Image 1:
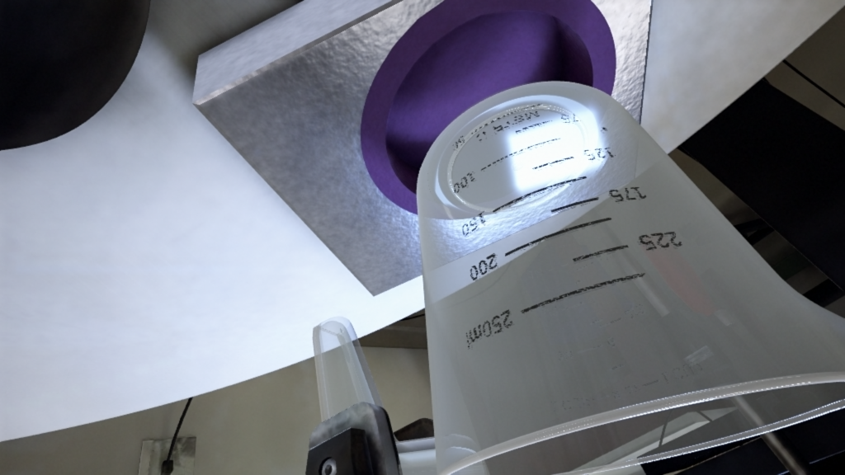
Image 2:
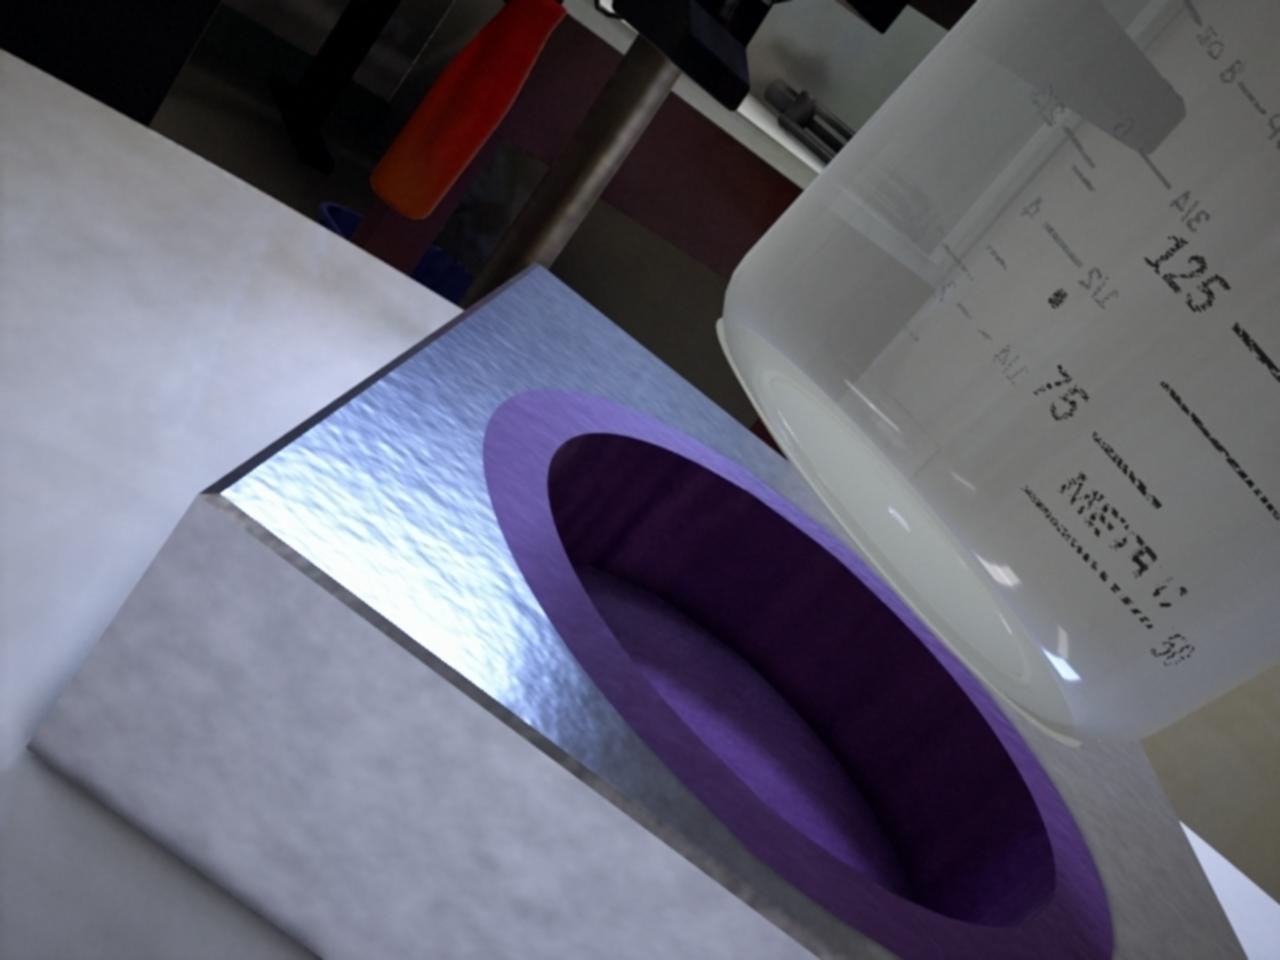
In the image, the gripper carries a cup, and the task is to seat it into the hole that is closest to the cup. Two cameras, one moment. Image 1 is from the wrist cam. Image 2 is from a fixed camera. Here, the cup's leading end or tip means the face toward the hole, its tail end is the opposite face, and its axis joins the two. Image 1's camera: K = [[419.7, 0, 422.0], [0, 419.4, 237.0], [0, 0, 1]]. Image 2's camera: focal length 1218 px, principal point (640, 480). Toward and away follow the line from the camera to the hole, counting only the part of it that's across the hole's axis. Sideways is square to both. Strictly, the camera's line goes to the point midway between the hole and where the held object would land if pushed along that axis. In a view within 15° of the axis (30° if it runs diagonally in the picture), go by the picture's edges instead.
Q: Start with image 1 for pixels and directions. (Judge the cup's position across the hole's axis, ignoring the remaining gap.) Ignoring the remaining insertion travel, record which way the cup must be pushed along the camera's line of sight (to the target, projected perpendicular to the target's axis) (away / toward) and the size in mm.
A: Toward, 5.6 mm

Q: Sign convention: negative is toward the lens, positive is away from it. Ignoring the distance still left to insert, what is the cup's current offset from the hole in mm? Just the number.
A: 5.6

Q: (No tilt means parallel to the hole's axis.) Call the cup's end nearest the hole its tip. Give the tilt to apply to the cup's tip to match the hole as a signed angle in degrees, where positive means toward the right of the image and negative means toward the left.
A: -9°

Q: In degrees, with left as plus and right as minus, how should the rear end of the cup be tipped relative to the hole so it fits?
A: -9°

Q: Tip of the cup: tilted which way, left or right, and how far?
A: 9° to the right
